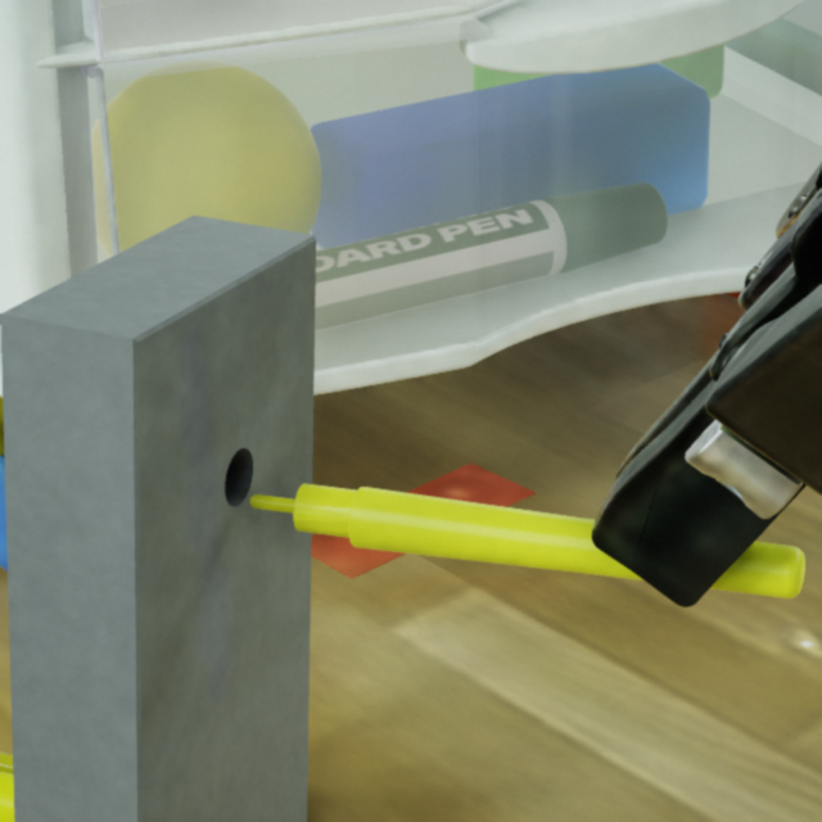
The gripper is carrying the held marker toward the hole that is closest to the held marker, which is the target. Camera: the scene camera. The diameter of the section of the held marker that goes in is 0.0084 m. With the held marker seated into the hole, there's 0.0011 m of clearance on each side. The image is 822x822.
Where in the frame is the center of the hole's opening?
[239, 477]
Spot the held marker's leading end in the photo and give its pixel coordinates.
[250, 500]
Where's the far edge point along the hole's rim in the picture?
[251, 480]
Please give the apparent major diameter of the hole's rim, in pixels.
60
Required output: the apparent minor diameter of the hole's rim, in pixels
26
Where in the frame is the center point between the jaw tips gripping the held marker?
[652, 533]
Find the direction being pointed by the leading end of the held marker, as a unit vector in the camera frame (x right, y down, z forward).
[-0.96, -0.11, 0.27]
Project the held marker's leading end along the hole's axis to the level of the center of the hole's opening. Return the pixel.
[240, 498]
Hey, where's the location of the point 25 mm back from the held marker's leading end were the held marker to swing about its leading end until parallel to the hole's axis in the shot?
[377, 527]
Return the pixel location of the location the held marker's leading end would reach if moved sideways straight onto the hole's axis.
[249, 479]
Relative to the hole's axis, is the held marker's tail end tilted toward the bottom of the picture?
No
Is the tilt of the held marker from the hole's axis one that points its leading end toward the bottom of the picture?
Yes
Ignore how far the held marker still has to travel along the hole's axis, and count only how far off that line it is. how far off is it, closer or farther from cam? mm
farther, 2.1 mm
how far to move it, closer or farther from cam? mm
closer, 2.1 mm
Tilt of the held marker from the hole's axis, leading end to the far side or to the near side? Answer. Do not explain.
Near side
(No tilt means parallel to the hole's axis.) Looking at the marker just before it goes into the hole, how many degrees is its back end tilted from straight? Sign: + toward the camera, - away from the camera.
-6°
